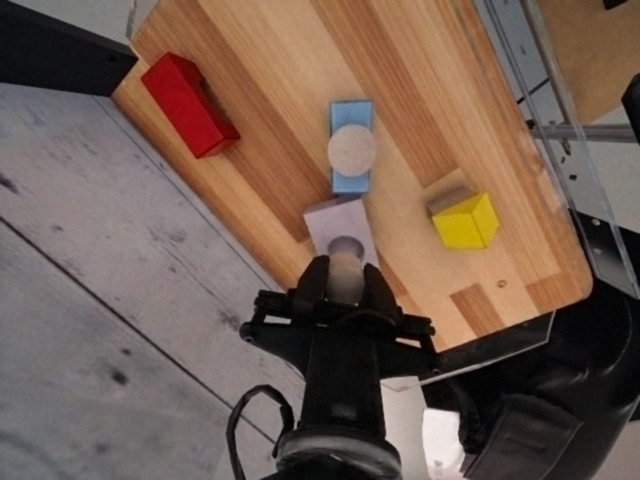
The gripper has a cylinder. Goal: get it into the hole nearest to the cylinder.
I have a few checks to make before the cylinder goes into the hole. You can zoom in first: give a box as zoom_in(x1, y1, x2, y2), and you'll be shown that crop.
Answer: zoom_in(290, 220, 390, 320)
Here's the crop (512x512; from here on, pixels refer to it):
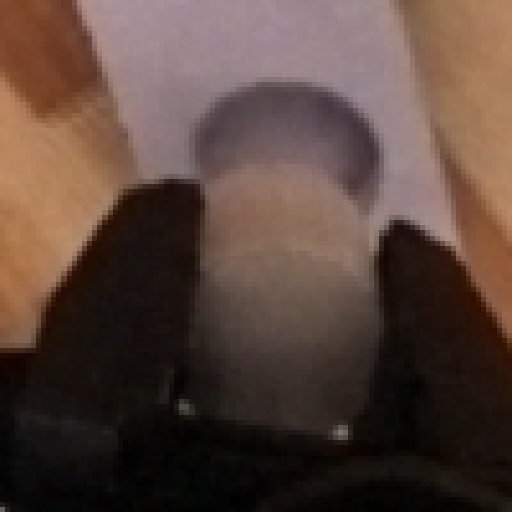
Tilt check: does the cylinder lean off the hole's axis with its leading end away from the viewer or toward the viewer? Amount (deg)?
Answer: 6 degrees away
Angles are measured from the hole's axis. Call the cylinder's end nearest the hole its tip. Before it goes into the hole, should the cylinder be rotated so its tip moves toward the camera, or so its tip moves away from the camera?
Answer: It should be rotated so its tip moves toward the camera.
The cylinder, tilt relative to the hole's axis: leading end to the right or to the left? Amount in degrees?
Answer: 2 degrees left
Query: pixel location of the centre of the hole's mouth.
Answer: (283, 170)
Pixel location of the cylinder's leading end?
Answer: (273, 250)
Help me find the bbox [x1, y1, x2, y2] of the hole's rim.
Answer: [185, 80, 383, 254]
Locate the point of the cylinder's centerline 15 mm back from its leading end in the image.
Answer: (274, 297)
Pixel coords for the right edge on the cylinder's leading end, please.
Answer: (369, 256)
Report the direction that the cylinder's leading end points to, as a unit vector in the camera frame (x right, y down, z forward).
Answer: [0.08, -0.31, 0.95]
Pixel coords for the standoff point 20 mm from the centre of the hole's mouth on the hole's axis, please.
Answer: (279, 231)
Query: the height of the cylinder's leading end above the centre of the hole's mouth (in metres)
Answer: 0.0241
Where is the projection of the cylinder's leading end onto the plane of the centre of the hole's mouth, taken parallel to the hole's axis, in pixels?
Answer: (278, 174)
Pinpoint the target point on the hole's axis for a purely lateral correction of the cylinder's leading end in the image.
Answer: (278, 245)
